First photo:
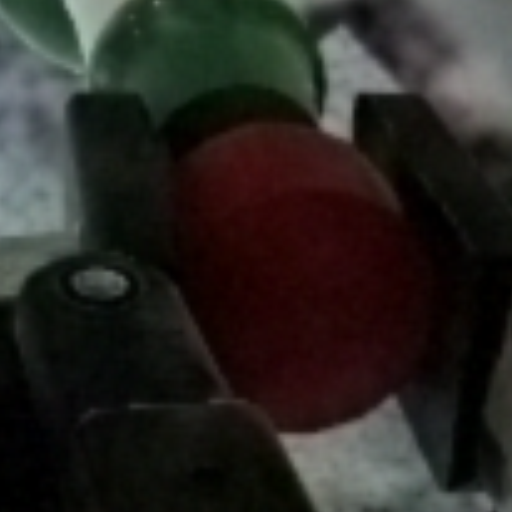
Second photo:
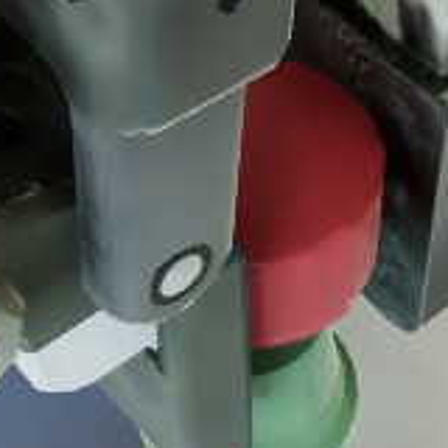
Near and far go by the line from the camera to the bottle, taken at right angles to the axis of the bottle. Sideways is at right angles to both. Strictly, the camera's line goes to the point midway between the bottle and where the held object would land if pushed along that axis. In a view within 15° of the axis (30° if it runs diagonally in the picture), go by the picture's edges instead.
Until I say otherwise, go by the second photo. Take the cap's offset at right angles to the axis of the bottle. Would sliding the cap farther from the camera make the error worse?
No
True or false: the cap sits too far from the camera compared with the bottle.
False
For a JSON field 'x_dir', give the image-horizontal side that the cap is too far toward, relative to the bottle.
right
